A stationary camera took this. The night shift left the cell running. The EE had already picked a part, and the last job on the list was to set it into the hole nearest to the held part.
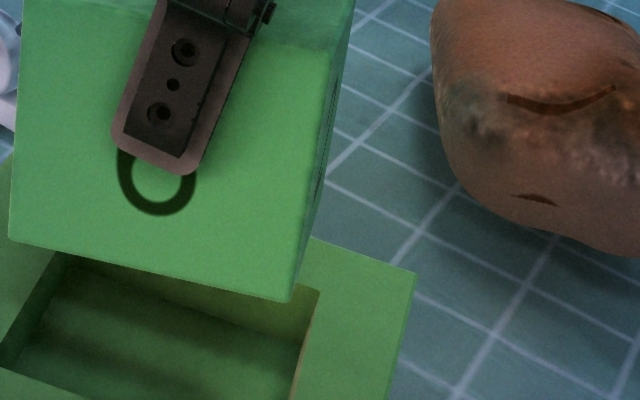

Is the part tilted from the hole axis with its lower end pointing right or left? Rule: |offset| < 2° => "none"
Right
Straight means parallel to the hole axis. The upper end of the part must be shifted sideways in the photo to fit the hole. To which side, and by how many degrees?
Right, 6°
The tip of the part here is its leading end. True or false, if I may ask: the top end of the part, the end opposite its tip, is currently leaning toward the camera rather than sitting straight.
False
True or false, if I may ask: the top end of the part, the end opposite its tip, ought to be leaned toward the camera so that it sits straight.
True
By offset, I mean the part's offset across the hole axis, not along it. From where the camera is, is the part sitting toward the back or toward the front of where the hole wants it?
back
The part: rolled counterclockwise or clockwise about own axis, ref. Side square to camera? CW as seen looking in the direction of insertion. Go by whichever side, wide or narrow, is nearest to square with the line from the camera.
Clockwise
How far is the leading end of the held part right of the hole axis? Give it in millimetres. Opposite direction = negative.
-4.9
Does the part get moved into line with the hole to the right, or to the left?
right
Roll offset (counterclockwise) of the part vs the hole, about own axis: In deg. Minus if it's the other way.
0
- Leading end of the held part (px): (177,219)
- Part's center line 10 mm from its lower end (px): (182,185)
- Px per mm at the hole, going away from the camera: 2.4
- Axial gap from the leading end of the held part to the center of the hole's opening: 29.8 mm
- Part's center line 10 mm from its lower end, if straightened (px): (185,189)
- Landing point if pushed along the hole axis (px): (157,301)
